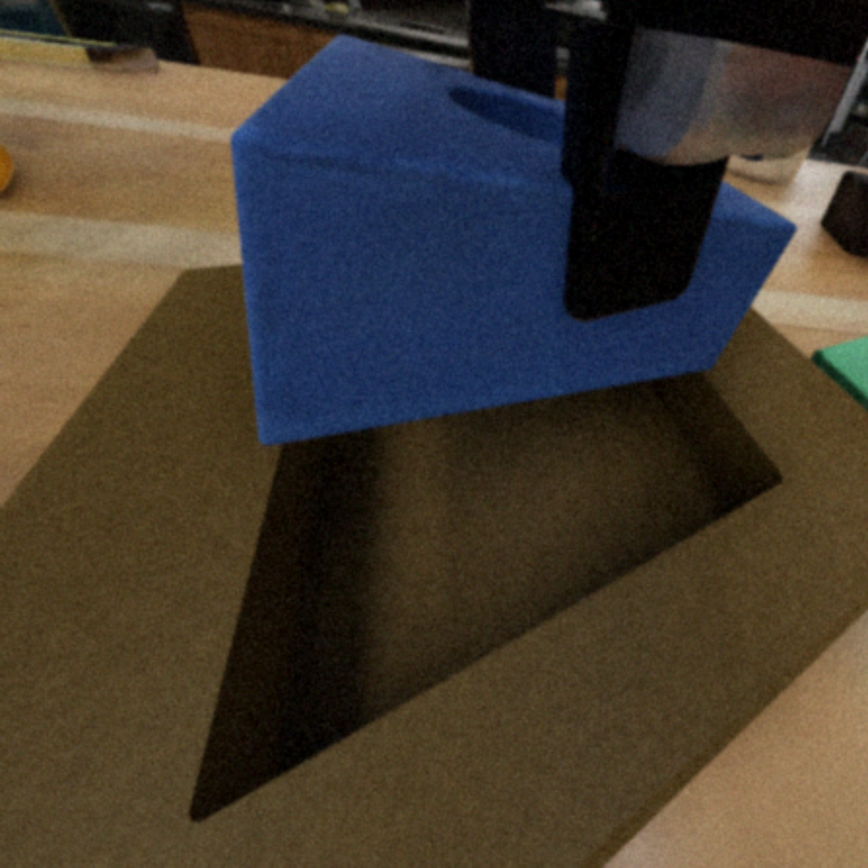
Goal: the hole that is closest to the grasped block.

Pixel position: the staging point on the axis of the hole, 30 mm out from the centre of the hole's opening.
(525, 252)
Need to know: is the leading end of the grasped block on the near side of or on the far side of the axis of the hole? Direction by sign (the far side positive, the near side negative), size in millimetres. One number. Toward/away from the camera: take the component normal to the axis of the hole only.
+23.0
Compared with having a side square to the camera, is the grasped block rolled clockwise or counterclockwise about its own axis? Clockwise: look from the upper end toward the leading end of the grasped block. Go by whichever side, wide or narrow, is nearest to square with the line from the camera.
Counterclockwise
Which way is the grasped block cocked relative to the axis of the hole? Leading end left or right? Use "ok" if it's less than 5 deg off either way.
Left
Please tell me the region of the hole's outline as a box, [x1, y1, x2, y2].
[181, 255, 786, 835]
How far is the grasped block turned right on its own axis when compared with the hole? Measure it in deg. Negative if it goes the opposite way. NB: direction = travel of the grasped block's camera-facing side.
+1
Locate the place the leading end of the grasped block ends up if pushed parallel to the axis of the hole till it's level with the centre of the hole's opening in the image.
(509, 302)
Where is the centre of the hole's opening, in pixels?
(521, 374)
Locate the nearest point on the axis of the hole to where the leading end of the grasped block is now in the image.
(522, 341)
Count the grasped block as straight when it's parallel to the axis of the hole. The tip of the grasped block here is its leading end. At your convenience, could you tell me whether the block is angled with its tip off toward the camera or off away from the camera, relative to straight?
Toward
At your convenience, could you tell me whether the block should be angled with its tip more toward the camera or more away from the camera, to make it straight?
Away
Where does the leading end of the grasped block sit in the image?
(510, 272)
